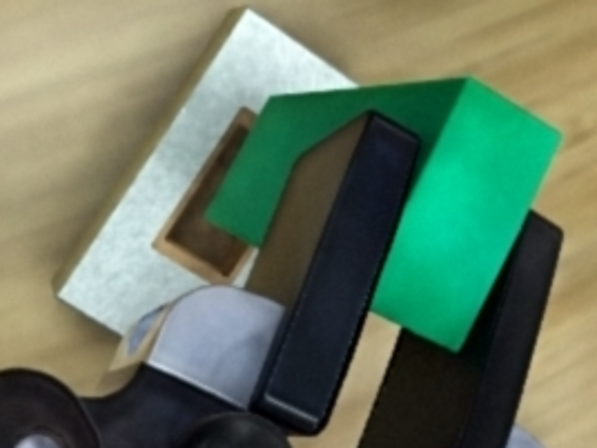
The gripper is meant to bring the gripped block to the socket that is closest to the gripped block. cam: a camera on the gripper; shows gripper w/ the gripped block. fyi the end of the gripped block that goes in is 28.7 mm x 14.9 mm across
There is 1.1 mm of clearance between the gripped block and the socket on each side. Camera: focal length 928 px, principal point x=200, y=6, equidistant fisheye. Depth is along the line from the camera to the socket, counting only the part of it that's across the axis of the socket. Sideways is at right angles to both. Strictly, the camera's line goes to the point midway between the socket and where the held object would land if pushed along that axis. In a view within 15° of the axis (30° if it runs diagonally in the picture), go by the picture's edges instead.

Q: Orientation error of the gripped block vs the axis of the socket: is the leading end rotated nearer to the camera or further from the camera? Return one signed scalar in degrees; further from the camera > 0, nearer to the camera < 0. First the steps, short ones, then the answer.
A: If it were straight, the gripped block would be seen about 17° from end-on
It's seen about 15° from end-on
Its rear end leans 17 - 15 = 2° nearer to the camera, so its leading end points further from the camera
Answer: 2
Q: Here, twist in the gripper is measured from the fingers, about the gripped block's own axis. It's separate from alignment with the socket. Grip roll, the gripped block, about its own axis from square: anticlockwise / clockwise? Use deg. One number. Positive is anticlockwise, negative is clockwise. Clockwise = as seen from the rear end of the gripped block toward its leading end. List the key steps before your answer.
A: Across its leading end, its midline runs from x=233, y=234 to x=300, y=111
Square in the fingers, that would run from x=232, y=233 to x=301, y=112
So it's rolled about 1° anticlockwise
Answer: 1
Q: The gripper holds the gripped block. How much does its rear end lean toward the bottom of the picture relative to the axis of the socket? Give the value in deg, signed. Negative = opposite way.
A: -3
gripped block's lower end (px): x=267, y=172
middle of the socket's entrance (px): x=234, y=200
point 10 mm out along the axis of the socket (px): x=246, y=207
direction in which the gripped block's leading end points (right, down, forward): [-0.19, 0.12, 0.98]
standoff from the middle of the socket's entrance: 13.1 mm
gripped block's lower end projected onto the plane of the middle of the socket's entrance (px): x=250, y=165
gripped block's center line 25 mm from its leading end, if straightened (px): x=305, y=188
